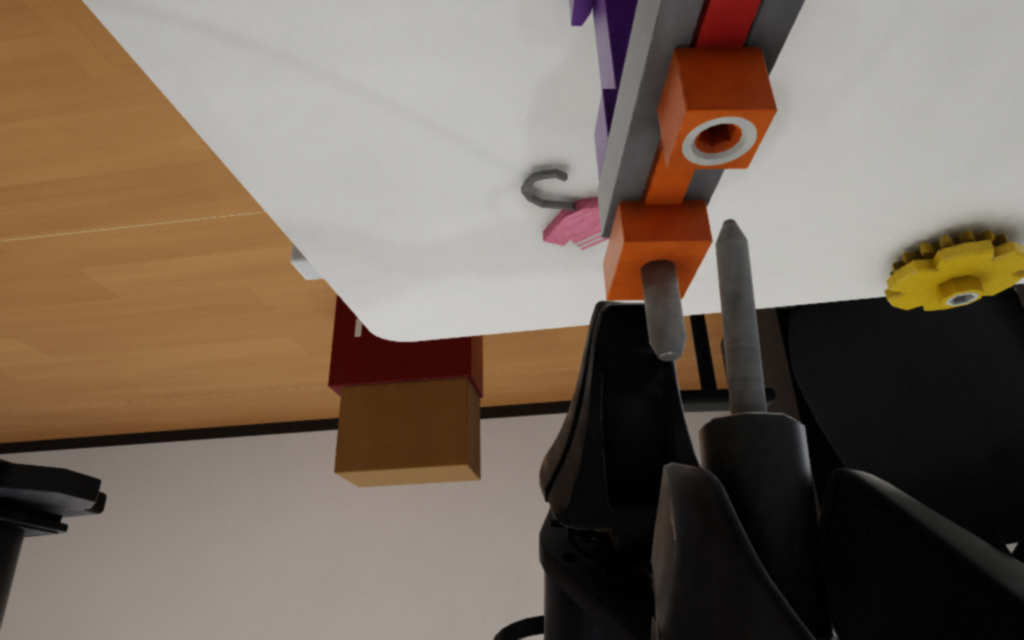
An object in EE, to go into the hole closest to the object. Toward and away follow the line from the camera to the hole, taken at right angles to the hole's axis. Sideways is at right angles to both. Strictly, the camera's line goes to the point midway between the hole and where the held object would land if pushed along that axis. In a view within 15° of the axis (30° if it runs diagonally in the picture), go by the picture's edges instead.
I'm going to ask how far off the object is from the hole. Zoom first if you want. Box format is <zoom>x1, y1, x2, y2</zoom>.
<zoom>610, 120, 900, 410</zoom>
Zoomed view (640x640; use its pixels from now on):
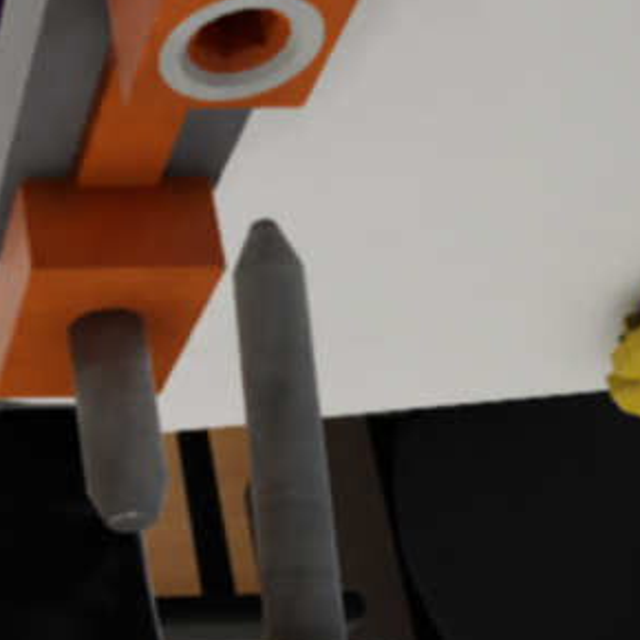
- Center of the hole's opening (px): (240, 49)
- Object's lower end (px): (263, 222)
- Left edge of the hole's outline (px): (185, 63)
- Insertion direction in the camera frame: [-0.03, -0.90, 0.43]
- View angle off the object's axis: 60°
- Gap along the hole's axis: 0.0190 m
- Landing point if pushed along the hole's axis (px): (229, 53)
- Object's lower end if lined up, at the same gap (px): (275, 218)

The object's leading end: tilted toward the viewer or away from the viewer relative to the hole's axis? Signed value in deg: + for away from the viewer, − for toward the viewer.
-2

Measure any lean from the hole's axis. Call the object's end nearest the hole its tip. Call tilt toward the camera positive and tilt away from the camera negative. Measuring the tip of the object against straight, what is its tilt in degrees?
+2°

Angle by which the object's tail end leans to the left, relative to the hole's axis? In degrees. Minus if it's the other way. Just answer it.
+5

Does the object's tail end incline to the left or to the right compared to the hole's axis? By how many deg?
5° left
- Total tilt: 5°
